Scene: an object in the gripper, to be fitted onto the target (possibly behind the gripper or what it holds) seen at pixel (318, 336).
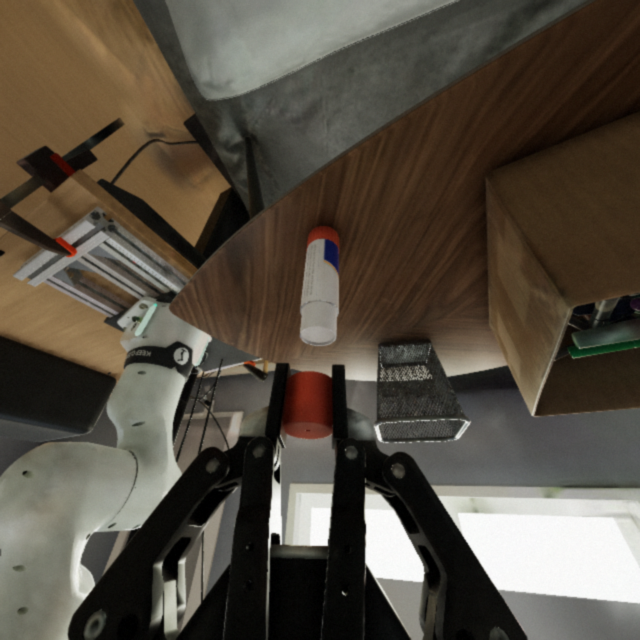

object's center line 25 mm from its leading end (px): (307, 428)
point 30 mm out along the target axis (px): (315, 382)
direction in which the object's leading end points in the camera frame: [0.04, -0.73, 0.68]
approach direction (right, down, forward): [0.04, -0.81, 0.58]
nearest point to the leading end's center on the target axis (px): (315, 382)
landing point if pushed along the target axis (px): (314, 338)

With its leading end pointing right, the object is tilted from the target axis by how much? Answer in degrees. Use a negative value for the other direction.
0

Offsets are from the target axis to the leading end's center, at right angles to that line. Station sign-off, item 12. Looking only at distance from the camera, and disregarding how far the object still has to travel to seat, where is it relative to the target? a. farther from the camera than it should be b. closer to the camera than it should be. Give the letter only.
a

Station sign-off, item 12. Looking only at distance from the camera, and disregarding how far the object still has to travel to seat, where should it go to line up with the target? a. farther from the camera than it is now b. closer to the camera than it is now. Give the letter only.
b

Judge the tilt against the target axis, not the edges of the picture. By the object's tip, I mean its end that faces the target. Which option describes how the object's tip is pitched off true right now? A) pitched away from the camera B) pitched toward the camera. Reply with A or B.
A

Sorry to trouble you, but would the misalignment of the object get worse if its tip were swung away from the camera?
Yes
